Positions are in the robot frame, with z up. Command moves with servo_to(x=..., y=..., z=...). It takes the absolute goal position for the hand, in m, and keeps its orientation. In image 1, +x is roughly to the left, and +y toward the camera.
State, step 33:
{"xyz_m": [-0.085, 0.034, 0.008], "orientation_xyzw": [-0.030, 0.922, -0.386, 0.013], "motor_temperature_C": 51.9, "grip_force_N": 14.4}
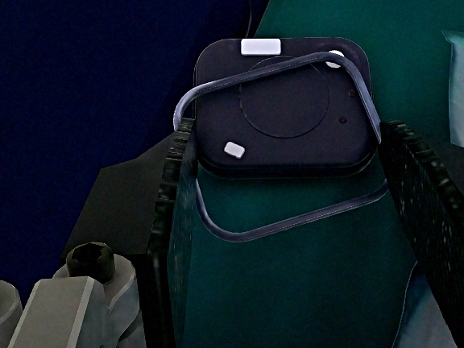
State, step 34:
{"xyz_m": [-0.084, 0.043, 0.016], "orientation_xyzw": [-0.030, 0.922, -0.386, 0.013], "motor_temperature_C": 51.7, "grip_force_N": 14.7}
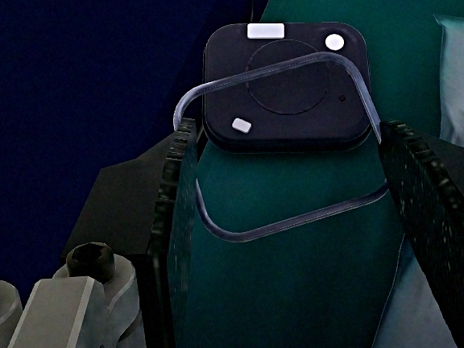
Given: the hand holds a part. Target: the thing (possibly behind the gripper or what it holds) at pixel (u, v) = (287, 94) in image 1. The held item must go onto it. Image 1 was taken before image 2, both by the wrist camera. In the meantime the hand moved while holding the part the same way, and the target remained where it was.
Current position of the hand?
[-0.084, 0.043, 0.016]
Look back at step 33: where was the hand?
[-0.085, 0.034, 0.008]
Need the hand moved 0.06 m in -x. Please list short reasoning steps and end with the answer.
Now at [-0.084, 0.043, 0.016]
Move by [-0.060, 0.000, 0.000]
x: -0.084 - 0.060 = -0.144
y: 0.043 + 0.000 = 0.043
z: 0.016 + 0.000 = 0.016
Answer: servo_to(x=-0.144, y=0.043, z=0.016)
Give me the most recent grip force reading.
14.7 N
